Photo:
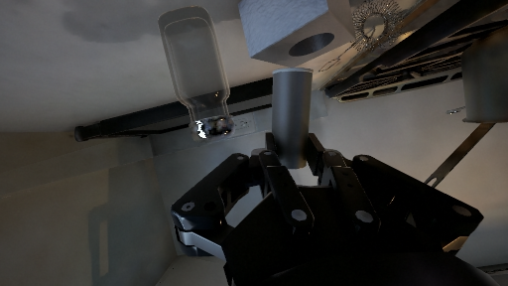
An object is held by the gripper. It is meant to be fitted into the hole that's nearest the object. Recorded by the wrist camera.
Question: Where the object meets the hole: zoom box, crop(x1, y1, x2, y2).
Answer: crop(170, 0, 390, 220)
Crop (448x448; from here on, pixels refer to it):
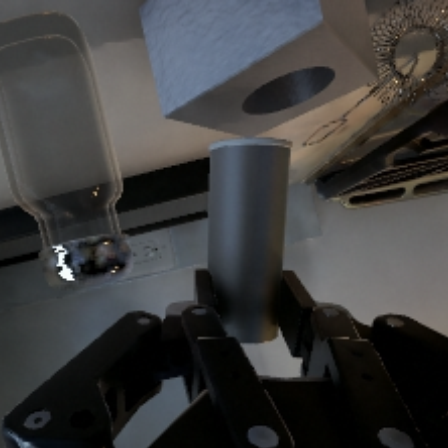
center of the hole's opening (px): (286, 93)
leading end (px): (249, 144)
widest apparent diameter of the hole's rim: 99 px
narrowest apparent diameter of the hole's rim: 32 px
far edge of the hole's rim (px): (287, 108)
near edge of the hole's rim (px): (285, 74)
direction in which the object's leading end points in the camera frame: [0.01, -0.98, -0.21]
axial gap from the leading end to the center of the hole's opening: 15.5 mm
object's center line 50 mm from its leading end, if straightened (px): (275, 265)
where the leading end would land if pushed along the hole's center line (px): (241, 106)

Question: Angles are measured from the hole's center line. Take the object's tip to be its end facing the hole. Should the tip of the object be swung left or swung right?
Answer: It should be swung left.

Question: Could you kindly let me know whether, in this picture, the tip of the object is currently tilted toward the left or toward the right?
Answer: The tip is tilted toward the right.

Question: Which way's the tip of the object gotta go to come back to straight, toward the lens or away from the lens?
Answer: Away

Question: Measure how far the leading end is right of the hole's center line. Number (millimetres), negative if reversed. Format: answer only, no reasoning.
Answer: -17.6

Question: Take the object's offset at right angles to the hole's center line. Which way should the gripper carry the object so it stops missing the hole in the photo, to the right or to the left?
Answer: It should carry it to the right.
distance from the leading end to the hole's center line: 17.9 mm
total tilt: 16°
